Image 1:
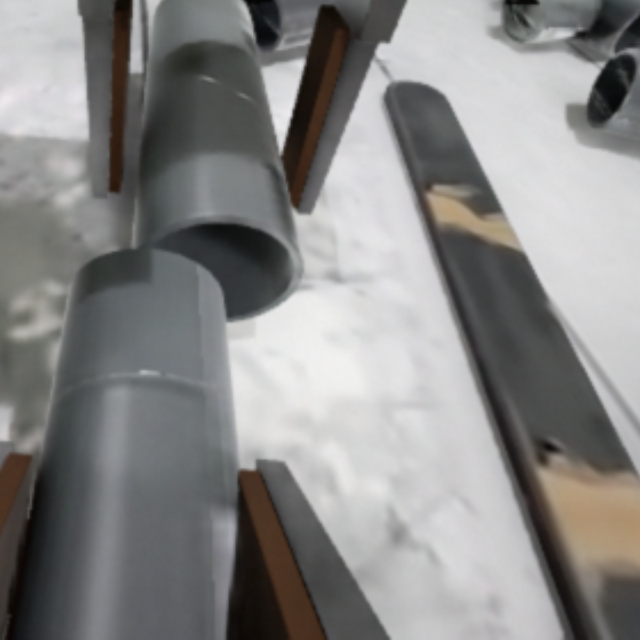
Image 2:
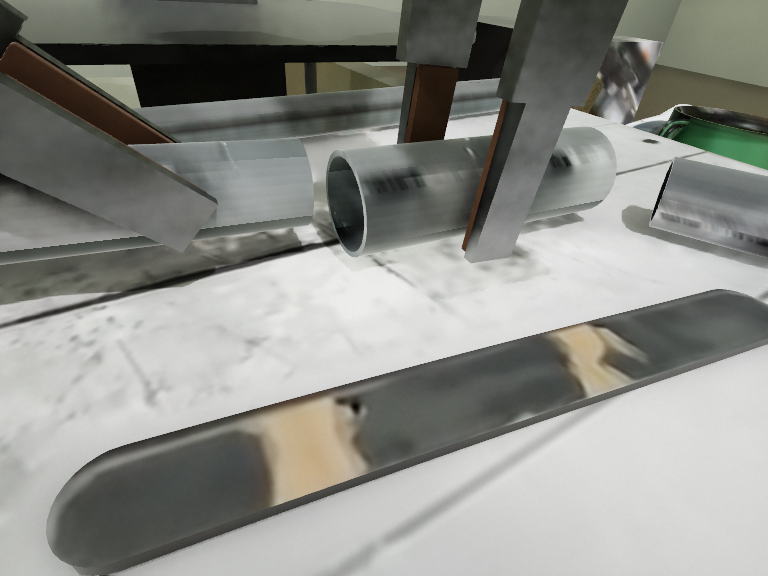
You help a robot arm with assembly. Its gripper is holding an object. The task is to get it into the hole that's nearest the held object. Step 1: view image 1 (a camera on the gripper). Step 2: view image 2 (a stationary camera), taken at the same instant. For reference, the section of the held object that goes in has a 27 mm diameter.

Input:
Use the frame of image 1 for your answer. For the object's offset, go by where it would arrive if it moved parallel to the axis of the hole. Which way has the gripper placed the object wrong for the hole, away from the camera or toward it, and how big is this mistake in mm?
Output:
Toward the camera, 4.8 mm.
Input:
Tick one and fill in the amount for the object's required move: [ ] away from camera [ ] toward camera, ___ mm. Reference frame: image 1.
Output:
Away from camera, 4.8 mm
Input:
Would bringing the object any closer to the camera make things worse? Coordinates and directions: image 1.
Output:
Yes
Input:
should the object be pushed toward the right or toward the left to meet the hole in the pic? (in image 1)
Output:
toward the right
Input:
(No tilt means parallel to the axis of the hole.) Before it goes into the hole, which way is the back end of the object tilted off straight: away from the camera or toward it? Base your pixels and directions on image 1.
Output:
The back end is tilted 3.5° toward the camera.
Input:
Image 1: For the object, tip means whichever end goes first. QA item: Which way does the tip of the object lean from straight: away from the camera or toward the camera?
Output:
The tip leans 3.5° away from the camera.
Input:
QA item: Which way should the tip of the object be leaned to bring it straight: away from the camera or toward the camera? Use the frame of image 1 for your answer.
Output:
The tip should be leaned 3.5° toward the camera.
